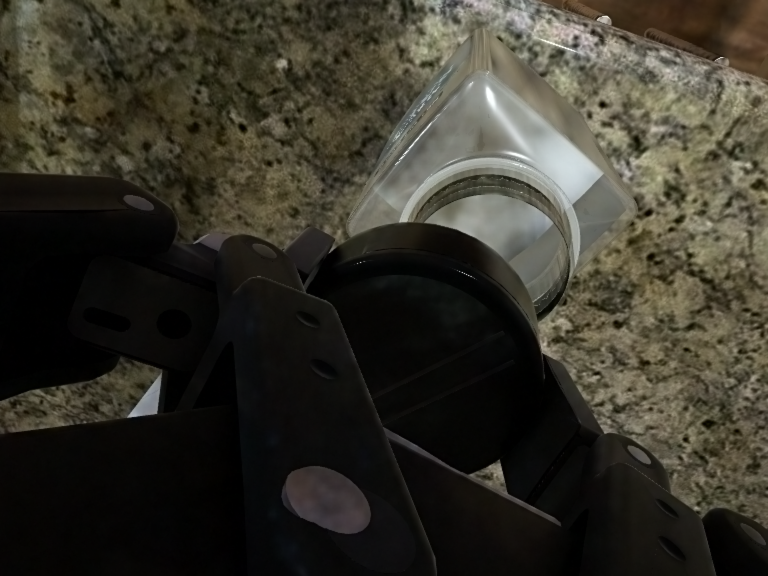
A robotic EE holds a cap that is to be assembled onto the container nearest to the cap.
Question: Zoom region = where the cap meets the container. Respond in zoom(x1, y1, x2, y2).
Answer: zoom(180, 126, 630, 576)
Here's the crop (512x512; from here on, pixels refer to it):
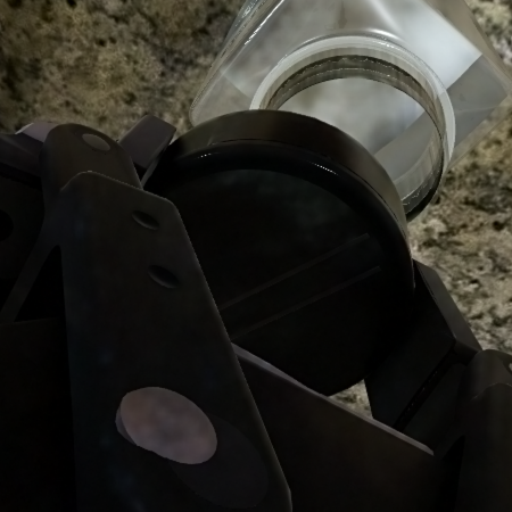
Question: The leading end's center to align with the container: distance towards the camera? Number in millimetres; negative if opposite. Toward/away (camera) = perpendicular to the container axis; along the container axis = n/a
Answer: -1.9
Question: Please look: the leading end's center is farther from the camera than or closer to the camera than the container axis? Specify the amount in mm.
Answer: closer, 1.9 mm
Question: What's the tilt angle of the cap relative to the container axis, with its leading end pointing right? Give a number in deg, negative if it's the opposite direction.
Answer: 1
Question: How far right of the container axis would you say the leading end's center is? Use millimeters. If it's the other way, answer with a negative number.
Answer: -16.5
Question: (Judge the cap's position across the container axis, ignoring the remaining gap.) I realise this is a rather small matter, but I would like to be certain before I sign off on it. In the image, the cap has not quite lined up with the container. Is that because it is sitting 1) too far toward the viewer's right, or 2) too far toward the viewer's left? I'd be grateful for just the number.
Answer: 2
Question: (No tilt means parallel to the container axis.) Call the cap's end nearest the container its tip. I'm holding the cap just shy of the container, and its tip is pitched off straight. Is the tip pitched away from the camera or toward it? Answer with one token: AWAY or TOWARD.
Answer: AWAY
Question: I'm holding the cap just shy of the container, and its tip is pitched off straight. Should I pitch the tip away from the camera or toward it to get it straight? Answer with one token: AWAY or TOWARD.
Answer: TOWARD
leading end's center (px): (268, 236)
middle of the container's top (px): (348, 165)
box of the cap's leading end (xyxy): [137, 108, 406, 345]
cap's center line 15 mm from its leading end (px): (259, 276)
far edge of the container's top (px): (339, 245)
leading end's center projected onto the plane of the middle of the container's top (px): (282, 153)
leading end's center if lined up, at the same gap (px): (349, 251)
